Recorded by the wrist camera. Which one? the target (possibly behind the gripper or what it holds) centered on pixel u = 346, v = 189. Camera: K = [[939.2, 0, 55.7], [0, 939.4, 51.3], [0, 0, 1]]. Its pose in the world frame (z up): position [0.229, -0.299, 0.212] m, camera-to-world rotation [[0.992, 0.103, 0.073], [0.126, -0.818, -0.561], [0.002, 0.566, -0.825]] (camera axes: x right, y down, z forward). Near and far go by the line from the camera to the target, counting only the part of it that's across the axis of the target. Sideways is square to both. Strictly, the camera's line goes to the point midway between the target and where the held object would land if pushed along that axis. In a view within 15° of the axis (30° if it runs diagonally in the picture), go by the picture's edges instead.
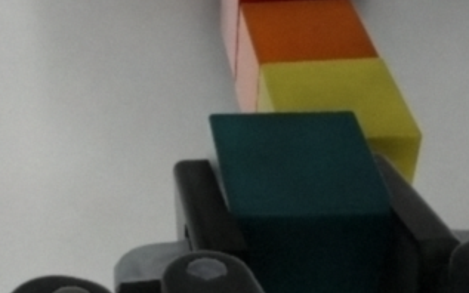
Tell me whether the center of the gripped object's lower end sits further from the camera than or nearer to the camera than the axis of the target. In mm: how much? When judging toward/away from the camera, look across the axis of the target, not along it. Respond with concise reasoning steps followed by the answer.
Leading end at (273,166), target at (346,189)
Gap along the axis ≈ 6.3 mm
Pushed straight on, it lands at (266,144)
Its miss has a component of 65.5 px nearer to the camera
Scale that way ≈ 3.9 px/mm
Offset = 65.5 / 3.9 = 16.8 mm
So: 16.8 mm nearer
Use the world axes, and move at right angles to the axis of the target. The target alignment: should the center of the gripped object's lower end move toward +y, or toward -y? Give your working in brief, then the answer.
Move to the right ≈ 11.3 mm, along [0.87, 0.49, 0.00]
Move further from the camera ≈ 16.8 mm, along [0.49, -0.87, 0.00]
y: 11.3 × 0.49 + 16.8 × -0.87 = -9.1 mm
So: -y
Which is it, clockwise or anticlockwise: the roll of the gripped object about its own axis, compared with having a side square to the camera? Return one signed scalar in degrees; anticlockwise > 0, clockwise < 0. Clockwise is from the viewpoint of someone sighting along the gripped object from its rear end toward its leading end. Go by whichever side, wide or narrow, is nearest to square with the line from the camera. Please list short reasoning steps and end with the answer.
Across its leading end, its midline runs from (203,168) to (343,165)
Square to the camera, that would run from (205,184) to (343,147)
So it's rolled about 18° clockwise
So: -18
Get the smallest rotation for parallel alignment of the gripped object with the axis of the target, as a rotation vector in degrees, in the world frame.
[1, 0, 0]
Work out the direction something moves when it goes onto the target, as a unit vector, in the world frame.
[0.00, 0.00, -1.00]
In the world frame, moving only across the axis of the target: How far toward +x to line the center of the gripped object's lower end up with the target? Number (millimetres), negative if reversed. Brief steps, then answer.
Move to the right ≈ 11.3 mm, along [0.87, 0.49, 0.00]
Move further from the camera ≈ 16.8 mm, along [0.49, -0.87, 0.00]
x: 11.3 × 0.87 + 16.8 × 0.49 = 18.1 mm
So: +18.1
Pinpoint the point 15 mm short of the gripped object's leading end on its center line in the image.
(291,225)
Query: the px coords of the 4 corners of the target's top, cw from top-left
(284,140), (425,133), (404,234), (274,239)
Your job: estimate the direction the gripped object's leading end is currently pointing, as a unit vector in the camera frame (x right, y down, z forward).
[-0.01, -0.56, 0.83]
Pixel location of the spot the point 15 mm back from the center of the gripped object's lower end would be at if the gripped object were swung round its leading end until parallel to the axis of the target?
(290,226)
